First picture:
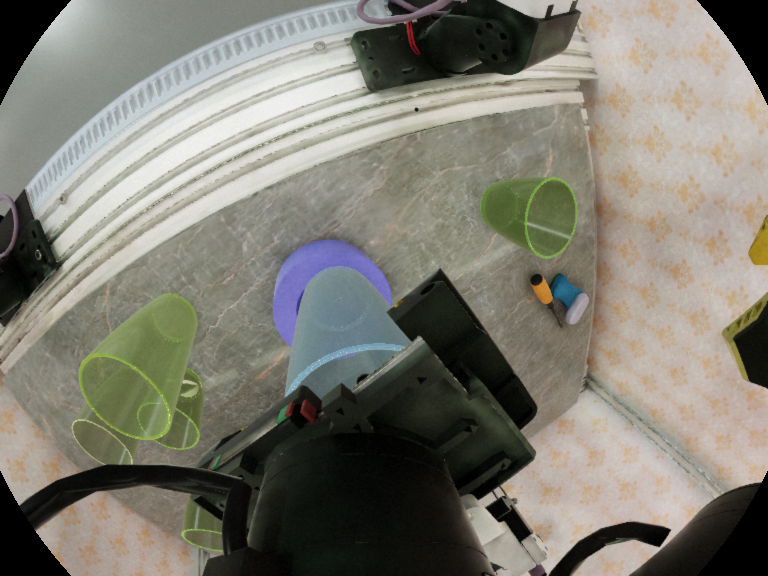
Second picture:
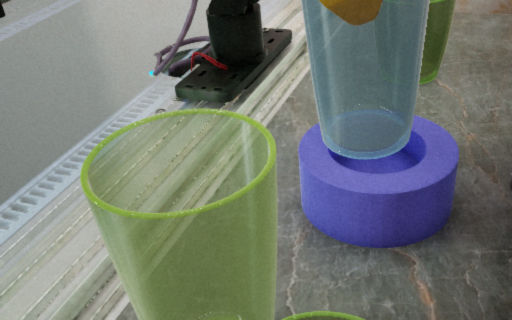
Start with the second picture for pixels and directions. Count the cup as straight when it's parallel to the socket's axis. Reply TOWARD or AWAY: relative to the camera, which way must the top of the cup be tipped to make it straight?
AWAY
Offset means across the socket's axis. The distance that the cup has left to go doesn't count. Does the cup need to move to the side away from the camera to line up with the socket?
No
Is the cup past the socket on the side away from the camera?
Yes
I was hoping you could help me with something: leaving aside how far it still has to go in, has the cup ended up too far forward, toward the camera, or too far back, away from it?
back
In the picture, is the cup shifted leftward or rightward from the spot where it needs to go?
It's shifted leftward.
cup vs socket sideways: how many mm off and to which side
8.2 mm, left
